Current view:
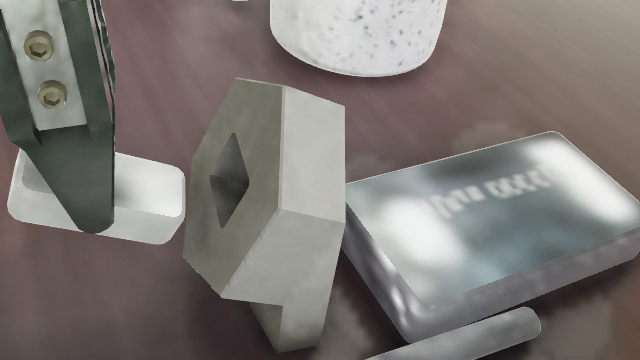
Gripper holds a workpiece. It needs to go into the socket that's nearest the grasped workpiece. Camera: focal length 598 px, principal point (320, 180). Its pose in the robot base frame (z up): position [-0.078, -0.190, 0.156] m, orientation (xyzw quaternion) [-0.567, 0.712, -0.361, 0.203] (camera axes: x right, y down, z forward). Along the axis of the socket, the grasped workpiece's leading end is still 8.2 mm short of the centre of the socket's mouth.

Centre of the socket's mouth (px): (227, 179)
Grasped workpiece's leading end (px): (178, 207)
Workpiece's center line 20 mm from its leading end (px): (105, 193)
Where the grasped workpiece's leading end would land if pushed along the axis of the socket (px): (206, 213)
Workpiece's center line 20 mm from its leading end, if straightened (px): (106, 193)
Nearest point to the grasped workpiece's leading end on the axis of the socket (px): (200, 172)

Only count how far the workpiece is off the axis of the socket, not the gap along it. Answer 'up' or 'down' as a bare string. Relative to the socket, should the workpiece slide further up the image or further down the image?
up

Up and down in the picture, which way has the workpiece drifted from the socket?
Down

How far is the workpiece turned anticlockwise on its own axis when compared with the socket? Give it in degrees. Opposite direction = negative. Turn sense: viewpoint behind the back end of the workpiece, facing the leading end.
-14

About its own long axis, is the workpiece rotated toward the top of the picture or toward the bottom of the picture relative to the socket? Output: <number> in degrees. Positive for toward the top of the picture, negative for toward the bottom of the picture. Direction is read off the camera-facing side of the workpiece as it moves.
-14

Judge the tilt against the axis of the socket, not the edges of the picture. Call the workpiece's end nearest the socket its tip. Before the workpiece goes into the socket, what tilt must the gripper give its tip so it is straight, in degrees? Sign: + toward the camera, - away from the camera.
-4°

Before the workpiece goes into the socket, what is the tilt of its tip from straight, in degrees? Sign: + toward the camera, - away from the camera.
+4°

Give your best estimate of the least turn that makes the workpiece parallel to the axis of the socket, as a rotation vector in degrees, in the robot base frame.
[3, -1, 3]

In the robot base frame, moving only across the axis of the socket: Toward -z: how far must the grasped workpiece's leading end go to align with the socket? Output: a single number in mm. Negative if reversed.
-13

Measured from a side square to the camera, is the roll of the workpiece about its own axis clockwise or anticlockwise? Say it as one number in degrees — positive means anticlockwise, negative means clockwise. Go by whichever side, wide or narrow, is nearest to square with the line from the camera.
36

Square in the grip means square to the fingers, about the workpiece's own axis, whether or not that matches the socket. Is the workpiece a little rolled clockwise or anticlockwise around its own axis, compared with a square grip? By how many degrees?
21 degrees clockwise

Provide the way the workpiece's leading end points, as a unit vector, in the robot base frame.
[-0.05, -0.93, -0.36]

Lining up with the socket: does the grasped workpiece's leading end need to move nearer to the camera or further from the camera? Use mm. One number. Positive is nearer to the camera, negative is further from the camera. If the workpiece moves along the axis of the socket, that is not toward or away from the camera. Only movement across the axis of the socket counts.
10
